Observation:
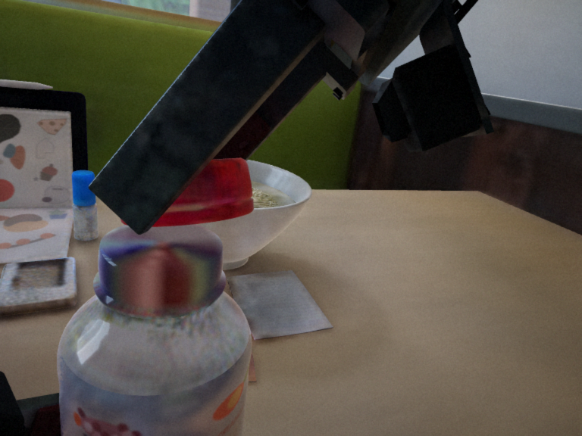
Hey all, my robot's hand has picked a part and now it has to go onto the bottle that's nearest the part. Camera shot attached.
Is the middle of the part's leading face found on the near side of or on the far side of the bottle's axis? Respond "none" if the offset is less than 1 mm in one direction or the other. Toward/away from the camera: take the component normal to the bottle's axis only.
far side
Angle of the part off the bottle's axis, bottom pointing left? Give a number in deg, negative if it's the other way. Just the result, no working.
-8
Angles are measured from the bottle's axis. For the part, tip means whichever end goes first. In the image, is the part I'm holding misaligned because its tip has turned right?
Yes
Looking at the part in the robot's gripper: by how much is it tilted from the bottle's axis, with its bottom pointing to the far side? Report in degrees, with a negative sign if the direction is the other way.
-15
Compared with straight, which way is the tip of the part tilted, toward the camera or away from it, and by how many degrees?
Toward the camera, 15°
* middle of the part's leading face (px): (189, 215)
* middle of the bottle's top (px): (163, 242)
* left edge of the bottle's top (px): (99, 241)
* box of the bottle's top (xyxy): [98, 219, 222, 270]
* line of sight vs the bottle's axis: 64 degrees
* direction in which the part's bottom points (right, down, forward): [0.06, 0.99, 0.16]
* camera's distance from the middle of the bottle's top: 13.1 cm
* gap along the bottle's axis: 6.3 mm
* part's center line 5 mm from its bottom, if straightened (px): (190, 200)
